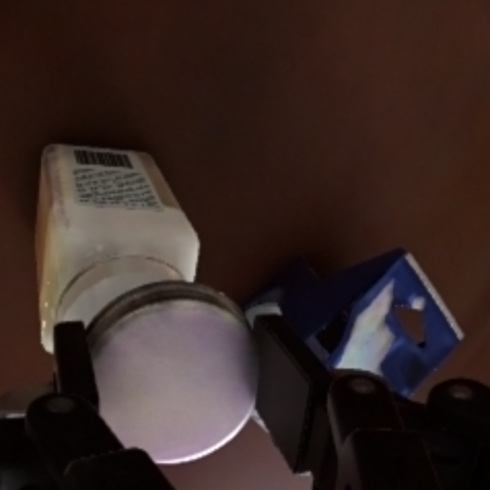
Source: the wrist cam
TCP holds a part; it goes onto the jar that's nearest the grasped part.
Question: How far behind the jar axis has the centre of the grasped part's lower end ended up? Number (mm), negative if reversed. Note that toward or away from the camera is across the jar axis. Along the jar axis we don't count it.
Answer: -0.5

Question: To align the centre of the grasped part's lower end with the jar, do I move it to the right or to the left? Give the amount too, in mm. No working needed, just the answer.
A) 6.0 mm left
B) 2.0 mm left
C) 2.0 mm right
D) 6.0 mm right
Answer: A

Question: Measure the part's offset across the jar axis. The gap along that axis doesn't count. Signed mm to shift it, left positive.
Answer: 6.0 mm

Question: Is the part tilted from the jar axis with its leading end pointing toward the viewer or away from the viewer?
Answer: Away

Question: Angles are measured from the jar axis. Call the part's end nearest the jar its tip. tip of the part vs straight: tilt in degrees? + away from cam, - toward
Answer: +6°
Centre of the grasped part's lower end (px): (166, 366)
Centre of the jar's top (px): (132, 339)
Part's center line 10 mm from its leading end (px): (173, 386)
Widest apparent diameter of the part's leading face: 186 px
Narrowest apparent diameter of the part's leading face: 160 px
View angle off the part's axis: 29°
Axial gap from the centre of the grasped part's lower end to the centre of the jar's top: 16.6 mm
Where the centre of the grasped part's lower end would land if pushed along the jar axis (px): (154, 331)
